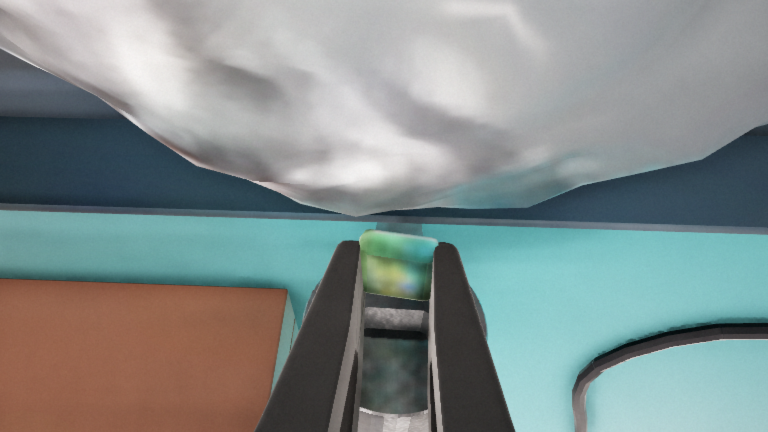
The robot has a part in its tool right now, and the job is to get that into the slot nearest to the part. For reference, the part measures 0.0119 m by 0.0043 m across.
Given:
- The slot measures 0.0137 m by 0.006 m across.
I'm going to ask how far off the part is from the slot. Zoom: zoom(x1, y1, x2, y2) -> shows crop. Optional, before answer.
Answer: zoom(310, 210, 480, 380)
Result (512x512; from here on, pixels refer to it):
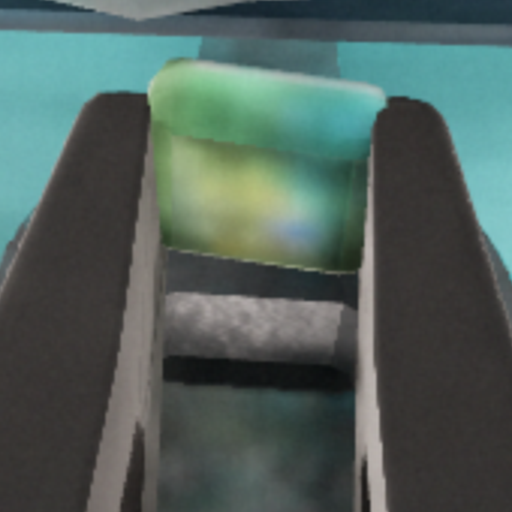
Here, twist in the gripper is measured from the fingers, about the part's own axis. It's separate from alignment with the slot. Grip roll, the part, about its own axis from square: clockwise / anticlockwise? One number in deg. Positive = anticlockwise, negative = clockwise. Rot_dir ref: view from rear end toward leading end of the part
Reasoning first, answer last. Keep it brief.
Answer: Across its leading end, its midline runs from (150, 223) to (370, 255)
Square in the fingers, that would run from (148, 233) to (371, 245)
So it's rolled about 6° clockwise
Final answer: -6
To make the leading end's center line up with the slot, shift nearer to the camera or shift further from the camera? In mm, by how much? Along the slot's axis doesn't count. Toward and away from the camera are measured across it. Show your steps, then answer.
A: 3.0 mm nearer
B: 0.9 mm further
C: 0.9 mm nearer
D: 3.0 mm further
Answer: Leading end at (260, 239), slot at (256, 342)
Gap along the axis ≈ 13.4 mm
Pushed straight in, it lands at (247, 354)
Its miss has a component of 13.4 px nearer to the camera
Scale that way ≈ 15.13 px/mm
Offset = 13.4 / 15.13 = 0.9 mm
Final answer: B
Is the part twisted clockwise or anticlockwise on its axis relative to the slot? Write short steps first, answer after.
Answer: Across its leading end, its midline runs from (150, 223) to (370, 255)
Matched to the slot, that would run from (148, 233) to (371, 245)
So it's rolled about 6° clockwise
Final answer: Clockwise
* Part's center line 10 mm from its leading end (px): (267, 136)
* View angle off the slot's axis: 28°
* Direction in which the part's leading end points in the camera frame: [-0.02, 0.60, 0.80]
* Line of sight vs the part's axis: 30°
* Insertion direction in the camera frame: [-0.04, 0.61, 0.79]
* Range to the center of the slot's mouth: 11.1 cm
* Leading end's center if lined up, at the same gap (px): (270, 226)
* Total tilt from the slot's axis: 1°
